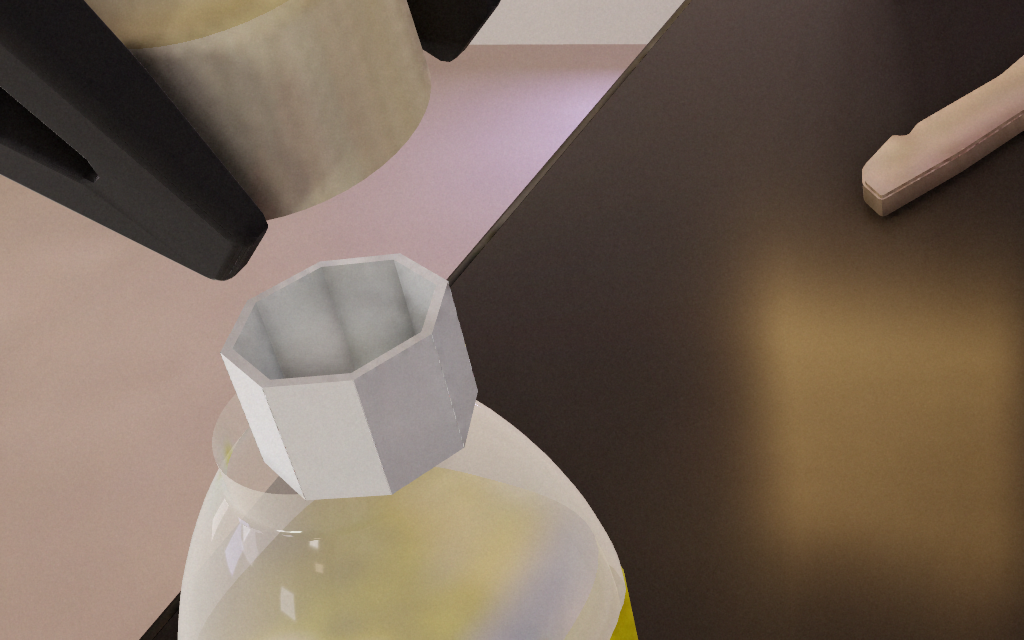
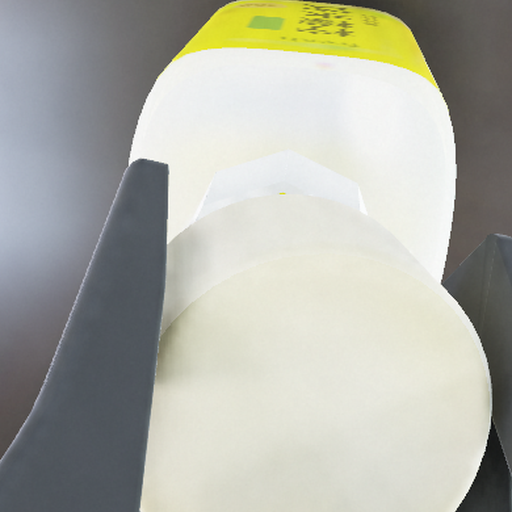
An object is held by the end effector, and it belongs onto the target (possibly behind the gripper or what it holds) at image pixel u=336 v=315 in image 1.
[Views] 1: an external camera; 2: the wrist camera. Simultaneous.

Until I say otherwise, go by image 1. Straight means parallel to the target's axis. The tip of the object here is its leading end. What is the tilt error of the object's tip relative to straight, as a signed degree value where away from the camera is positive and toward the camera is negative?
+10°
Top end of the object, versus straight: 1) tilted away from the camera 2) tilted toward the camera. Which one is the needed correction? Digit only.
1
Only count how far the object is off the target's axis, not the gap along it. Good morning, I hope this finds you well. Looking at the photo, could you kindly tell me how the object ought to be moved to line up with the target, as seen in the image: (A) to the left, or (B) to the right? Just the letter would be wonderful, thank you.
A
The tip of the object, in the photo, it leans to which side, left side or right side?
right
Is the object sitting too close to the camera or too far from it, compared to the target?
Too close
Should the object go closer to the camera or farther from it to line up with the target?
Farther
